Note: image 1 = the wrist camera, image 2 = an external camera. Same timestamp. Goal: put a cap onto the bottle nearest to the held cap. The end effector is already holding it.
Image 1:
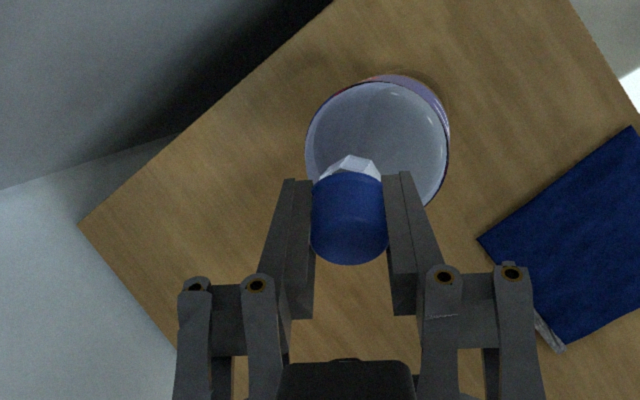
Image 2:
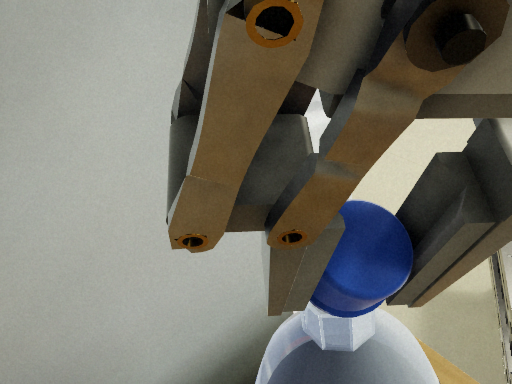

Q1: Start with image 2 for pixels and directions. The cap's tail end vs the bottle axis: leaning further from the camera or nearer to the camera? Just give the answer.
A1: nearer
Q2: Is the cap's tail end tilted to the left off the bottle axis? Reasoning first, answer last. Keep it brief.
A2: Leading end at [342, 266]
20 mm back along its center line: [360, 248]
If it were straight, that would be at [339, 222]
The difference has a component of 18.3 px to the right
At about 3.38 px/mm, that's 18.3 / 3.38 = 5.4 mm
Its tail end leans asin(5.4 / 20) = 16° that way, so its leading end points to the left
Answer: no
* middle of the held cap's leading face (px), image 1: [348, 201]
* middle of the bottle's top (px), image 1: [345, 195]
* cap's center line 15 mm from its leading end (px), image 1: [349, 229]
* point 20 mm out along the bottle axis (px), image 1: [334, 210]
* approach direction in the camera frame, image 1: [0.27, -0.31, 0.91]
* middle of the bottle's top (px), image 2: [335, 286]
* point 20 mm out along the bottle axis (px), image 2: [332, 245]
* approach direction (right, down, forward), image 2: [0.17, 0.78, 0.60]
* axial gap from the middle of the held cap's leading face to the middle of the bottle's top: 9.1 mm
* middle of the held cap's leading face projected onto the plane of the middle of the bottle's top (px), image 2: [343, 283]
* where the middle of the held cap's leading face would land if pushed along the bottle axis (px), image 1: [352, 194]
